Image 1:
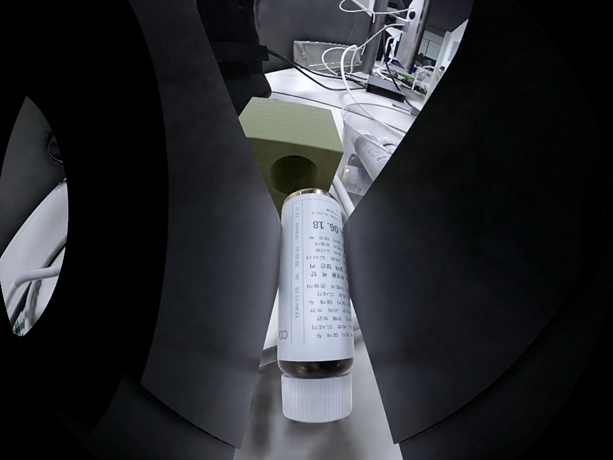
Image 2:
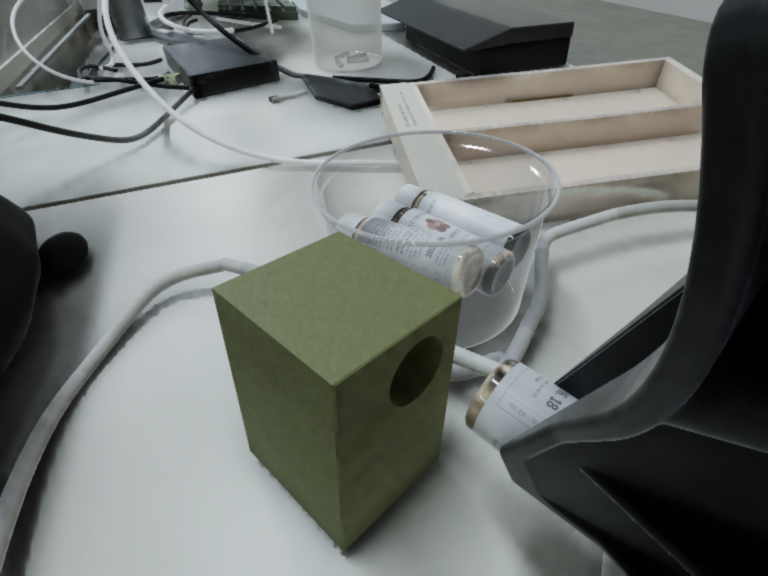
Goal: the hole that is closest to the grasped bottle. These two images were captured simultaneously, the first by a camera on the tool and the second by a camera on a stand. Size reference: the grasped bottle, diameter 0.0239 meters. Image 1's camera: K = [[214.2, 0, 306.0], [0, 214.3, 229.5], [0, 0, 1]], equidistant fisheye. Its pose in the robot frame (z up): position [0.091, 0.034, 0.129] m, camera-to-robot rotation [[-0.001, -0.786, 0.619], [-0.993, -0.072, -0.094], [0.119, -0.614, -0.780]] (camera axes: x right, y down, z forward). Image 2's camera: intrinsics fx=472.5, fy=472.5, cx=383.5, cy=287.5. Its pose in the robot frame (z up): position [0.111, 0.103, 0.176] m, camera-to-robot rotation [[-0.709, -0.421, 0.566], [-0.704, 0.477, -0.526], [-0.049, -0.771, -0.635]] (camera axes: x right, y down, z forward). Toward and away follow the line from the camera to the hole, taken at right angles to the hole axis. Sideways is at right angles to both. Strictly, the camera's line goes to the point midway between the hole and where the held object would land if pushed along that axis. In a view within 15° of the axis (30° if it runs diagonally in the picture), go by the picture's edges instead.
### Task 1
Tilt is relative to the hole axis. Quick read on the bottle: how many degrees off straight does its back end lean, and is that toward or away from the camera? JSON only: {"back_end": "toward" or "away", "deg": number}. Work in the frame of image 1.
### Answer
{"back_end": "away", "deg": 6.6}
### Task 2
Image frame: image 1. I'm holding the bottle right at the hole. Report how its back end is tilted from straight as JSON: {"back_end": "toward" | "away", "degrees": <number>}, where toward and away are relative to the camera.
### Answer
{"back_end": "away", "degrees": 6.6}
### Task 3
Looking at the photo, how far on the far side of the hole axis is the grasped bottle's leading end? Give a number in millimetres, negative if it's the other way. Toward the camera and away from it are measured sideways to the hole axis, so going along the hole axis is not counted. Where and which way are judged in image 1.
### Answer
-0.2
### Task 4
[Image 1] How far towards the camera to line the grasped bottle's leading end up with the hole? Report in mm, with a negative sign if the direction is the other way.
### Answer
-0.2
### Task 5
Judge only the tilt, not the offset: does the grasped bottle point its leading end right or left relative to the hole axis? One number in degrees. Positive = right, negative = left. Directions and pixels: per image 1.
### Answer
-0.4
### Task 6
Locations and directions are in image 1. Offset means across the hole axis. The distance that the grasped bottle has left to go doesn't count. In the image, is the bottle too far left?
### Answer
No
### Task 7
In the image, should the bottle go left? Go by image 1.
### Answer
Yes
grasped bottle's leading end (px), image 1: x=310, y=205
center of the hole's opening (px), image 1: x=293, y=176
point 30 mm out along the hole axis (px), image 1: x=291, y=224
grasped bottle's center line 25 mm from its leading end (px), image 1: x=312, y=260
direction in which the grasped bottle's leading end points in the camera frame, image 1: [-0.02, -0.85, 0.52]
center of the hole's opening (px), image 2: x=417, y=371
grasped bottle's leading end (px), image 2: x=487, y=389
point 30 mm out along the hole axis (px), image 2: x=502, y=429
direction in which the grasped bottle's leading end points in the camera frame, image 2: [-0.73, -0.49, 0.47]
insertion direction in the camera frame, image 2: [-0.72, -0.42, 0.56]
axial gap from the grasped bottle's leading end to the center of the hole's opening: 19.9 mm
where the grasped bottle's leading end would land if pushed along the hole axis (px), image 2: x=433, y=355
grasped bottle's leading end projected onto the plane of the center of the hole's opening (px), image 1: x=309, y=176
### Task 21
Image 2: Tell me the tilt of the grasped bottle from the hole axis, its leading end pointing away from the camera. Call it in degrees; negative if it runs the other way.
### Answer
-6.1
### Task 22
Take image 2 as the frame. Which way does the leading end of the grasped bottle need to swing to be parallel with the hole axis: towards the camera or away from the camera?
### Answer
away
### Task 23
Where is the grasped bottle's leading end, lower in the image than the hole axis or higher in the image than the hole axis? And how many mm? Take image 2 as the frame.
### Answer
6.8 mm higher
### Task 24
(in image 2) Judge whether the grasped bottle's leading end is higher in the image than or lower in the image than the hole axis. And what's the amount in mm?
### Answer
6.8 mm higher
